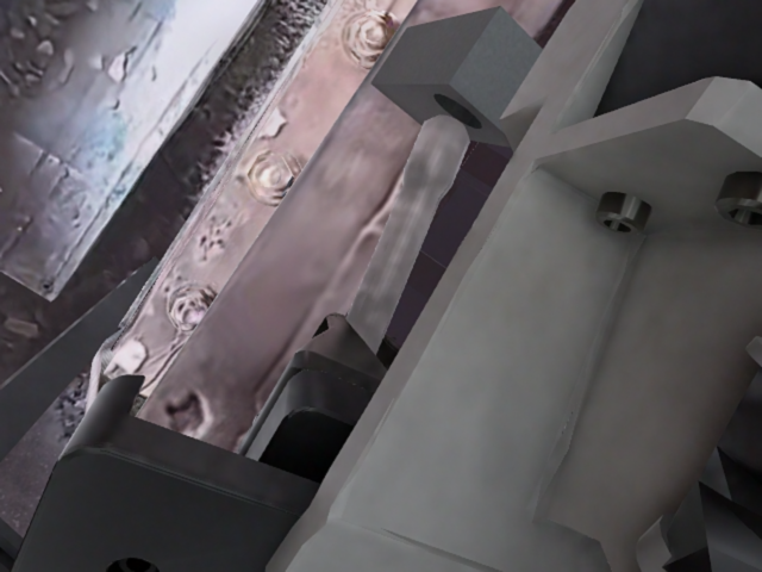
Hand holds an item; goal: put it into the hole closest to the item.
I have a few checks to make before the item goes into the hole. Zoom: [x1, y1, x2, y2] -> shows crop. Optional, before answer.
[250, 70, 500, 320]
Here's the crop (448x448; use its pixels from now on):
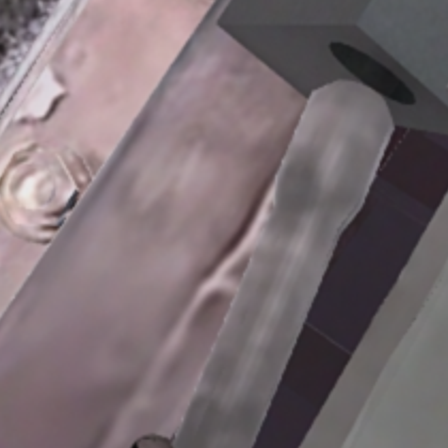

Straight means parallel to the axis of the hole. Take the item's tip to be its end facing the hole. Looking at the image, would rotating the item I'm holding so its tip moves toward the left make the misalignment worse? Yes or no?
Yes

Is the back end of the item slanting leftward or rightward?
It slants rightward.

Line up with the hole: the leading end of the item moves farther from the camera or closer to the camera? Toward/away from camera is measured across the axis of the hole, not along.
farther

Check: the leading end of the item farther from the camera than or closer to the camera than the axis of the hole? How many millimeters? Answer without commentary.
4.1 mm closer

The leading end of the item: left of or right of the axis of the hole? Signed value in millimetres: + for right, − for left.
0.2

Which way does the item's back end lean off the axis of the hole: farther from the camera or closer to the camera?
closer

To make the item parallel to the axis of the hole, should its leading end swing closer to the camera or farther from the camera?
closer
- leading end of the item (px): (358, 96)
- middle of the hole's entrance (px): (372, 73)
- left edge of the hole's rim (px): (329, 43)
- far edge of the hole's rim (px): (365, 84)
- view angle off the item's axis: 65 degrees
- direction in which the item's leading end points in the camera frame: [0.38, -0.91, 0.15]
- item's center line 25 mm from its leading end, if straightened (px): (273, 222)
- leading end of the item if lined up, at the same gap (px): (354, 100)
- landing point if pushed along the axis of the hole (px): (376, 69)
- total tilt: 17 degrees
